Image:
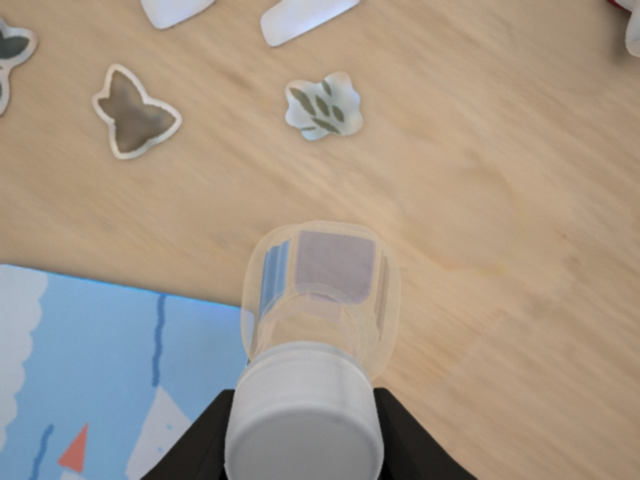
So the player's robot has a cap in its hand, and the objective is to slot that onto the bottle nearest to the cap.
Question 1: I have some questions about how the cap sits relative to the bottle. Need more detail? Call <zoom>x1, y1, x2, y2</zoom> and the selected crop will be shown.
<zoom>160, 190, 450, 480</zoom>
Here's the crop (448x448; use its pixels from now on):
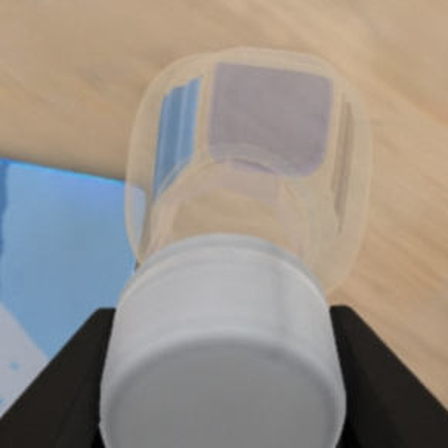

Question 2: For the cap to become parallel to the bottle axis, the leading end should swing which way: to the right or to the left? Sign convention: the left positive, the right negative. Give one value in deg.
-10

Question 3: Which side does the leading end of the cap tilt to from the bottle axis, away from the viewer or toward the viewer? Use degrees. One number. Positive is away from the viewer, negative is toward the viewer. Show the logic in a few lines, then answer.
If it were straight, the cap would be seen about 23° from end-on
It's seen about 42° from end-on
Its tail end leans 42 - 23 = 19° away from the viewer, so its leading end points toward the viewer
=> -19

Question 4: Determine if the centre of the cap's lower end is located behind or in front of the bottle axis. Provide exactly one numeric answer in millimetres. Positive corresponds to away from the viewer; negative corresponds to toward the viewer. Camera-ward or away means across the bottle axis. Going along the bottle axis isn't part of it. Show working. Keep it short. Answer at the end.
Leading end at [222, 310], bottle at [224, 257]
Gap along the axis ≈ 9.1 mm
Pushed straight on, it lands at [227, 288]
Its miss has a component of 28.9 px away from the viewer
Scale that way ≈ 5.79 px/mm
Offset = 28.9 / 5.79 = 5.0 mm
=> 5.0

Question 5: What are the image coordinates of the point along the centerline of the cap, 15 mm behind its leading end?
[222, 387]

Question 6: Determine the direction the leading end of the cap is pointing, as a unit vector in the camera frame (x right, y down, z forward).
[-0.03, -0.40, 0.91]

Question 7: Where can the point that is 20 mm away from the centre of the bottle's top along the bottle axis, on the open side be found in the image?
[209, 303]

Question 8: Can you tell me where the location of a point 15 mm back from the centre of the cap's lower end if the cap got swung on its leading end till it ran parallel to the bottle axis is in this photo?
[211, 354]

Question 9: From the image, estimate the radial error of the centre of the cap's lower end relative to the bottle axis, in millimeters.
5.4
